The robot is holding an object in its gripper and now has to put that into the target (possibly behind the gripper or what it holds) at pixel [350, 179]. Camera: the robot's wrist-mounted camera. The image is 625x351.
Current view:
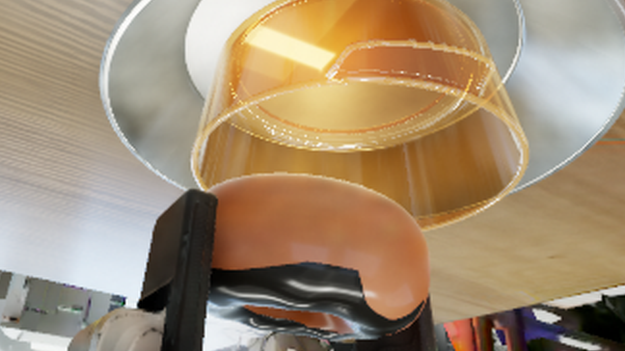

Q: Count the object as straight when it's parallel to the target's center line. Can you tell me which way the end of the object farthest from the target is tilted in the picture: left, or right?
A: Left

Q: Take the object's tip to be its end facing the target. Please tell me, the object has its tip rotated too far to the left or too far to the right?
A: Too far to the right.

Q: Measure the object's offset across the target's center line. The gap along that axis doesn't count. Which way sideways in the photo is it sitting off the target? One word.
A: left

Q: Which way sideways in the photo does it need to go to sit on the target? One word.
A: right

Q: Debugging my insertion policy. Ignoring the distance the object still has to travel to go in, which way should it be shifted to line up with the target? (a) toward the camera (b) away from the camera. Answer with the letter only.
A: b

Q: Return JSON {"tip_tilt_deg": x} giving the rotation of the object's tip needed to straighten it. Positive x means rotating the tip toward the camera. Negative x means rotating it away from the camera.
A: {"tip_tilt_deg": -6}

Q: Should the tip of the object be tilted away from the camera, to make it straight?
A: Yes

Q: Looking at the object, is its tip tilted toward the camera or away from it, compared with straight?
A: toward
